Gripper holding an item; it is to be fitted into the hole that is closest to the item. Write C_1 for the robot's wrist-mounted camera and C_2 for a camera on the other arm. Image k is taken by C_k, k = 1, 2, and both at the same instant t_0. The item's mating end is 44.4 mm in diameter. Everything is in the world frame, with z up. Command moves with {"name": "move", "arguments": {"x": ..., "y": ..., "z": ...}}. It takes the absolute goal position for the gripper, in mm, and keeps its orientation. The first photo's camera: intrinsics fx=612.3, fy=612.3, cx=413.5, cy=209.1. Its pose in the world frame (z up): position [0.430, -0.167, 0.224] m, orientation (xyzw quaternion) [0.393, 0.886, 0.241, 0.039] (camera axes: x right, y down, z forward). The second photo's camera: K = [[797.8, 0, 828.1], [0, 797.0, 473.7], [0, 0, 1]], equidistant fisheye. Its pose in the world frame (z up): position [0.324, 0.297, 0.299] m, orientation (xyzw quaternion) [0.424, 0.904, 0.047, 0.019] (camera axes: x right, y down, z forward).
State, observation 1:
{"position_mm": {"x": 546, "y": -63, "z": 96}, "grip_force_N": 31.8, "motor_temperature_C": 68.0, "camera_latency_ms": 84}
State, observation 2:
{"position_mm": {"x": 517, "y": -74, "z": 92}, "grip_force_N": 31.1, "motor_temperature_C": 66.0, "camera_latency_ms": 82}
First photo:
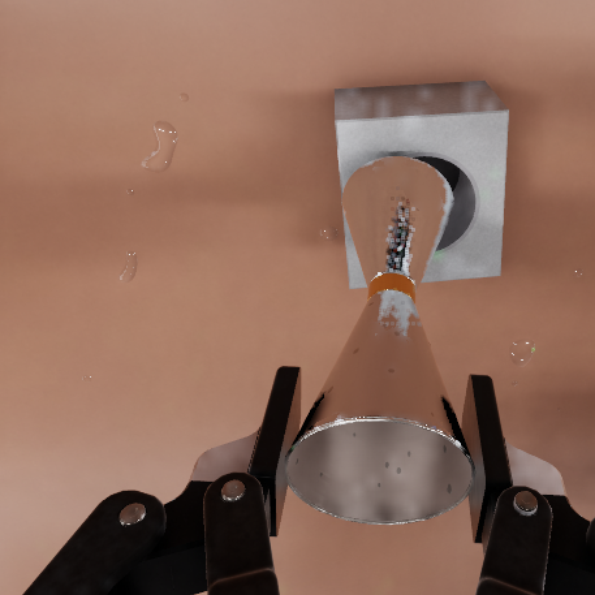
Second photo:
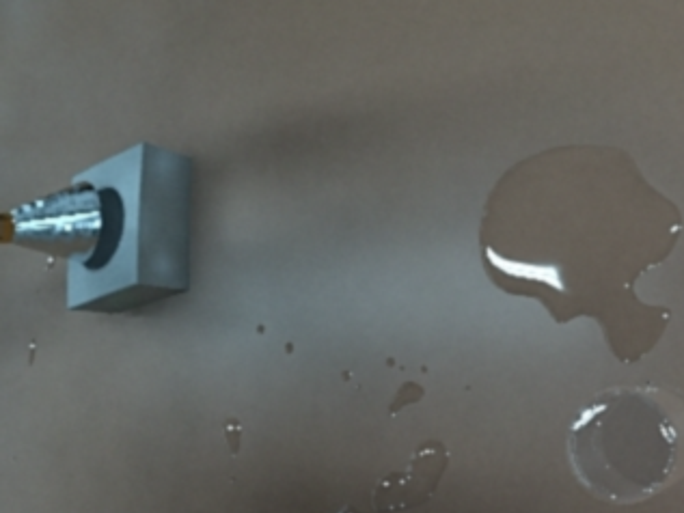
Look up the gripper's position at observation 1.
{"x": 546, "y": -63, "z": 96}
